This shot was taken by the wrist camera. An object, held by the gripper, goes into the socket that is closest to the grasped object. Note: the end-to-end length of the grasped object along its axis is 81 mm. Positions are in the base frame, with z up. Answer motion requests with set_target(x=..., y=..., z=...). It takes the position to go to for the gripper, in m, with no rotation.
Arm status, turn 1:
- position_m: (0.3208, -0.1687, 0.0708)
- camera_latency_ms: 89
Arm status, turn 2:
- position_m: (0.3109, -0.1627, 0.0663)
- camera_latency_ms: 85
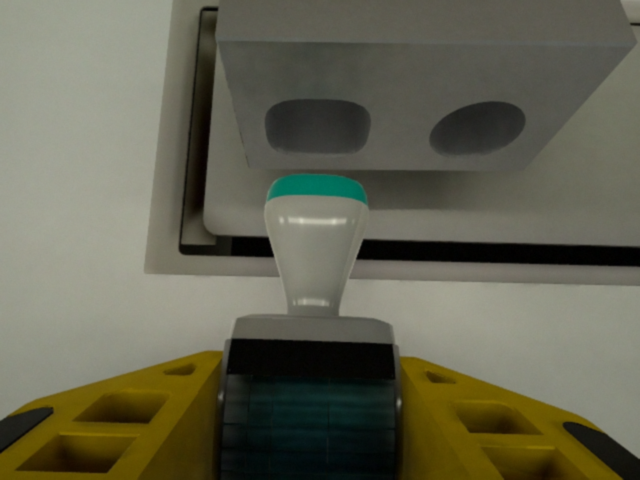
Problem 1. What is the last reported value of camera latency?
85 ms

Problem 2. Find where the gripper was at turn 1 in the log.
(0.3208, -0.1687, 0.0708)
